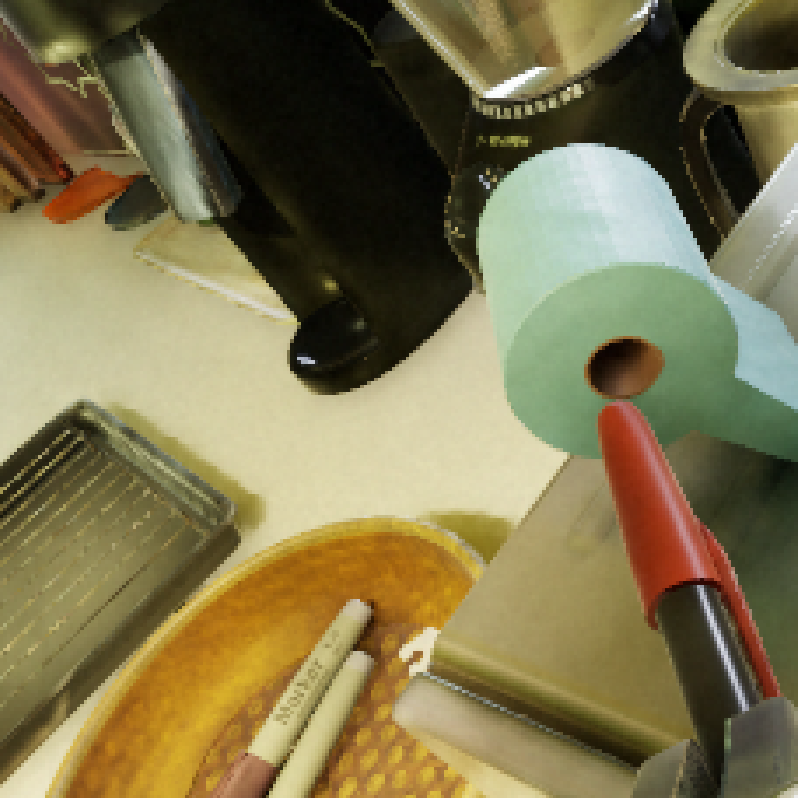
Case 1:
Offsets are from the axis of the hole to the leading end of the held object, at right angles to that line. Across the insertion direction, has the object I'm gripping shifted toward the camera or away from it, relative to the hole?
It has shifted toward the camera.
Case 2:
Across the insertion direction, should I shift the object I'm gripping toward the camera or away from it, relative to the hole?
I should shift it away from the camera.
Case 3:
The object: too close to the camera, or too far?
Too close
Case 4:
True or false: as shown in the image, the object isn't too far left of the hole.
False
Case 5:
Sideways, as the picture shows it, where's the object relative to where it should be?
Too far left
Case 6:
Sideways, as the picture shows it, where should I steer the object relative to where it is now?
Further right
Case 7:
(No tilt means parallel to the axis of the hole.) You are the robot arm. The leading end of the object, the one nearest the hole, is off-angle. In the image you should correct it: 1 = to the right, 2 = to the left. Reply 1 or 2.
1
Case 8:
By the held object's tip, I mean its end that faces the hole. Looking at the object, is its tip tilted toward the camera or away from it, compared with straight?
toward
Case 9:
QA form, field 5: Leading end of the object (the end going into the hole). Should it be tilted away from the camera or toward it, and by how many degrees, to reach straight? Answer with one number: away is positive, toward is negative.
4°
